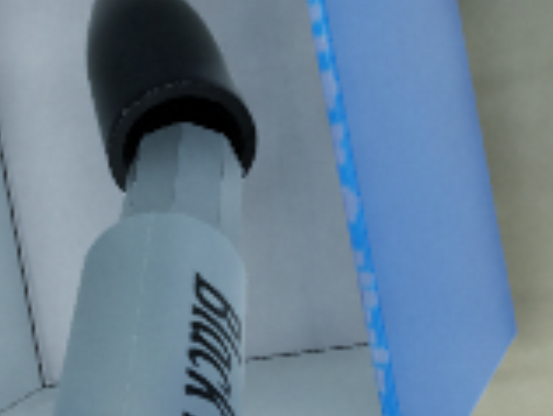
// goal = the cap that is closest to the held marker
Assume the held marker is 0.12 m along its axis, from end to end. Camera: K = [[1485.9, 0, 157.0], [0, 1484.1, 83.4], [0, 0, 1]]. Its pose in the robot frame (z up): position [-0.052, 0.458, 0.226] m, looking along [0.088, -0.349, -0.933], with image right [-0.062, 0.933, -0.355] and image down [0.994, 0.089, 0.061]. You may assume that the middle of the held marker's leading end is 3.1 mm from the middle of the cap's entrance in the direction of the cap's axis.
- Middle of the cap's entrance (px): [183, 149]
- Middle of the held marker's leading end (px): [185, 171]
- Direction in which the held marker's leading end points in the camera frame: [0.07, -0.46, 0.89]
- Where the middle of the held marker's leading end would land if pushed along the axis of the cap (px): [181, 160]

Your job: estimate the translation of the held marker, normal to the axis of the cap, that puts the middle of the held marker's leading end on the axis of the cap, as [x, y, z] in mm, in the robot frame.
[-1.6, 0.3, 0.5]

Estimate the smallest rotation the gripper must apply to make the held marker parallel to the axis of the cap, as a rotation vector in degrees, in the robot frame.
[-12, 1, 5]

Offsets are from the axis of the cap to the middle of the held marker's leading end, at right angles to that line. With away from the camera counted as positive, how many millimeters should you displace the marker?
-1.6 mm

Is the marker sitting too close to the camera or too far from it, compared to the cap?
Too far

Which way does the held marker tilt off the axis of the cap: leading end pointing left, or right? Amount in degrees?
Right, 13°

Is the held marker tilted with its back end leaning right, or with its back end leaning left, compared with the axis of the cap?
Left

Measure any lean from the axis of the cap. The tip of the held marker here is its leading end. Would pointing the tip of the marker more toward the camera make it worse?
No
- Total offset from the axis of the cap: 1.7 mm
